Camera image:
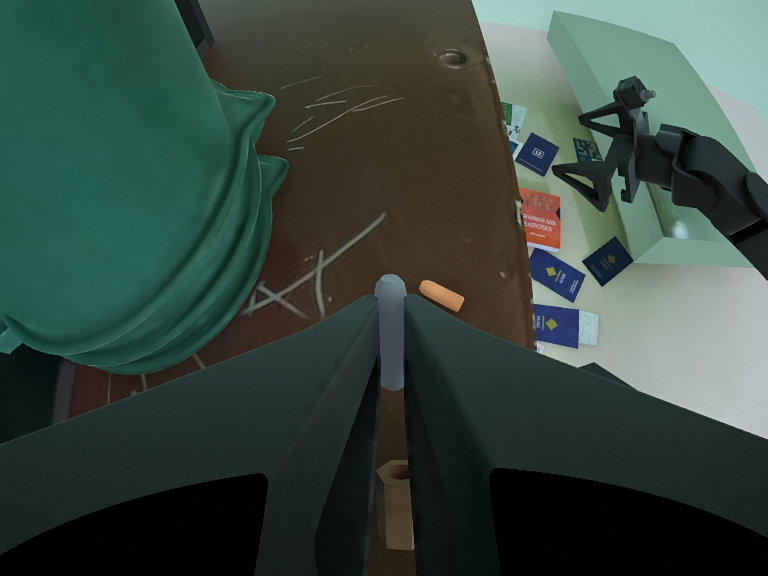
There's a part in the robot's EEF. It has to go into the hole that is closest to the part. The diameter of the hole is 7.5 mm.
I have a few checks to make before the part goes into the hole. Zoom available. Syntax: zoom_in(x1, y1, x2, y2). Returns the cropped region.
zoom_in(240, 200, 550, 510)
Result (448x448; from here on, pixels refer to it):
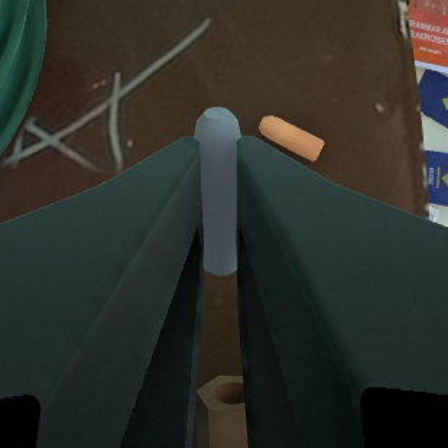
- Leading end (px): [221, 263]
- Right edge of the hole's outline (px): [253, 392]
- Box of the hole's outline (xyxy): [212, 382, 253, 404]
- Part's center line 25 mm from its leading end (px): [217, 131]
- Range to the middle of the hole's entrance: 10.1 cm
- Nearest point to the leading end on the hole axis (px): [230, 263]
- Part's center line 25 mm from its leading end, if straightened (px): [217, 113]
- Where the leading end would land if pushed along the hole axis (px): [224, 393]

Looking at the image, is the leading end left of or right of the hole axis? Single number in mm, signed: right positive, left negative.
-1.6

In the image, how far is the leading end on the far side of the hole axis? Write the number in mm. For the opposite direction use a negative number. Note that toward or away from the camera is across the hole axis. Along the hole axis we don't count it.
-0.3

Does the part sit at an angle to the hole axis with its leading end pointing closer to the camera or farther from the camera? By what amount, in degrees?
Farther, 23.1°

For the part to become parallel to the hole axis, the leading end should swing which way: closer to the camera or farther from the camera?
Closer
